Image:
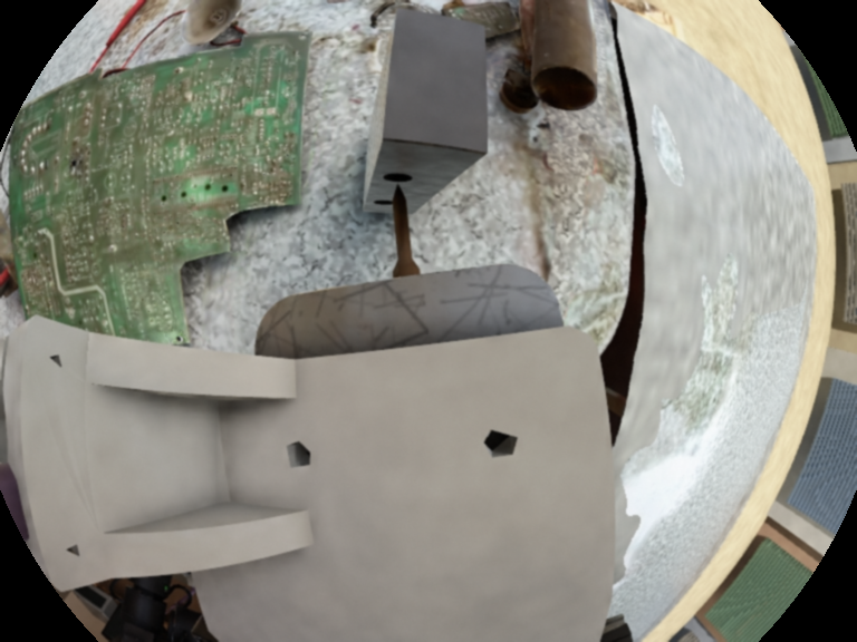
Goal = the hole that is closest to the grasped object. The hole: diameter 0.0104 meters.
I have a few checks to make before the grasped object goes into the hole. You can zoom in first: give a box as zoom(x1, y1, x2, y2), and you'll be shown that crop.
zoom(350, 140, 470, 260)
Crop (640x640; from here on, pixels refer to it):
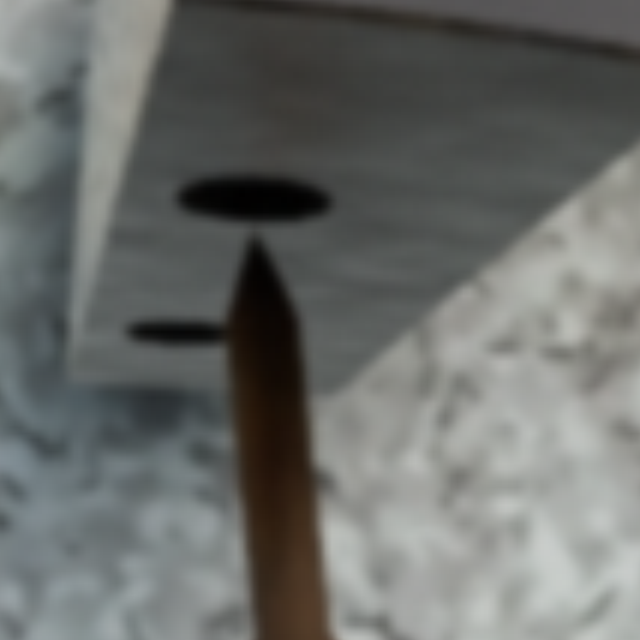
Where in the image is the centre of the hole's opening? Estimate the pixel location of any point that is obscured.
(254,200)
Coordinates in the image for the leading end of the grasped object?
(252,222)
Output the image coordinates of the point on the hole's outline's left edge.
(174,197)
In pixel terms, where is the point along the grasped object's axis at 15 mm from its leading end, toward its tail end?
(273,440)
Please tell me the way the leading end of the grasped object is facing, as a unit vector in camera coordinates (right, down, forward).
[-0.10, -0.98, -0.14]
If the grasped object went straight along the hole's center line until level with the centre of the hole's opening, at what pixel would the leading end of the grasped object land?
(254,199)
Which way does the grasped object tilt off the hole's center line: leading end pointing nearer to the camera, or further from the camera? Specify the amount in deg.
1° further
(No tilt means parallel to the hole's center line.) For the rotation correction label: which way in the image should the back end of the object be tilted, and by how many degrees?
Left, 8°
